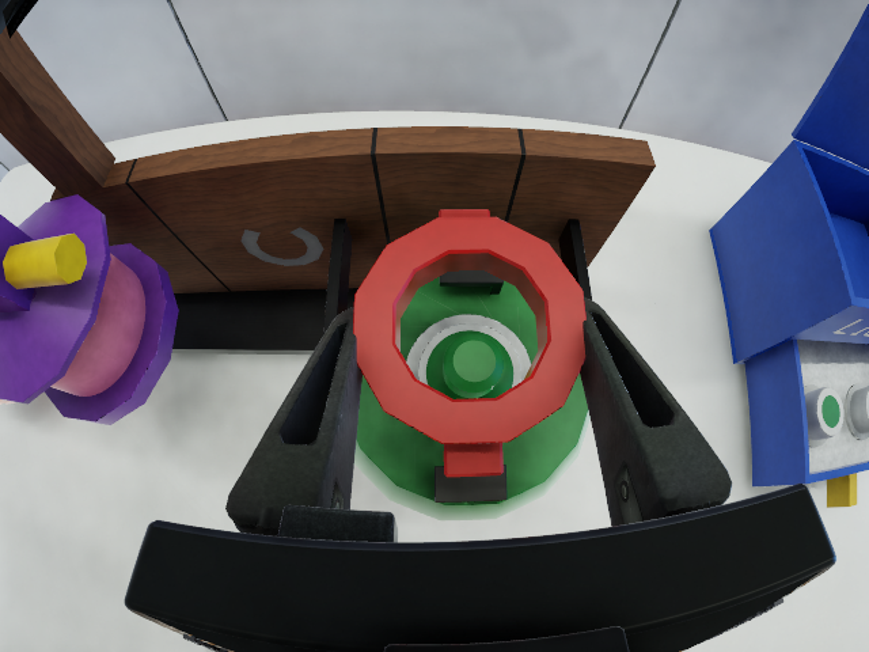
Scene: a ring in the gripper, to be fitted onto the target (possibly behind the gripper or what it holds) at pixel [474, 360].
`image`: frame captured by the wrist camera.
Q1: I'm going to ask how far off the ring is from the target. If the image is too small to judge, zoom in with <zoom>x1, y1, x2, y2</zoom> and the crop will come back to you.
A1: <zoom>320, 120, 760, 560</zoom>
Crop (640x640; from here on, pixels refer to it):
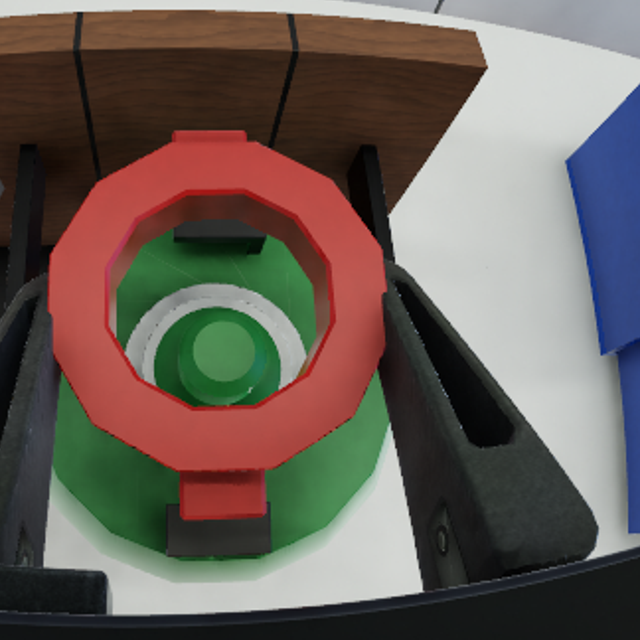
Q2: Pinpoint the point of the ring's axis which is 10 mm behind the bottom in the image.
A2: (219,300)
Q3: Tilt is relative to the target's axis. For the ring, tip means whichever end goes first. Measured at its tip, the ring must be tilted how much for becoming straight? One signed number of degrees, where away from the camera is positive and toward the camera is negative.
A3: -3°
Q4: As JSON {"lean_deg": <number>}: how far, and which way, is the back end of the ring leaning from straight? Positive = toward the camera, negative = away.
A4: {"lean_deg": 3}
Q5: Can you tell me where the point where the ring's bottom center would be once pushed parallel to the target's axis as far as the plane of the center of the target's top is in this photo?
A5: (210,336)
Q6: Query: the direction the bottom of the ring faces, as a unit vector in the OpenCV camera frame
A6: [0.02, 0.27, 0.96]
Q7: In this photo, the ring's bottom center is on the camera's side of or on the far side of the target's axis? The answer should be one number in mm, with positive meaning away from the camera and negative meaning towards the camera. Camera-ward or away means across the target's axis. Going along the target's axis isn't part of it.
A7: +2.1
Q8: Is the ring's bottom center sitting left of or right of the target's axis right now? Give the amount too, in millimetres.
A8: 4.0 mm left
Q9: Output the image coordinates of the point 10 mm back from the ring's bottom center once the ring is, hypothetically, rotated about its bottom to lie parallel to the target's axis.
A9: (220,297)
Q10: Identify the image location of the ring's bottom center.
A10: (216,313)
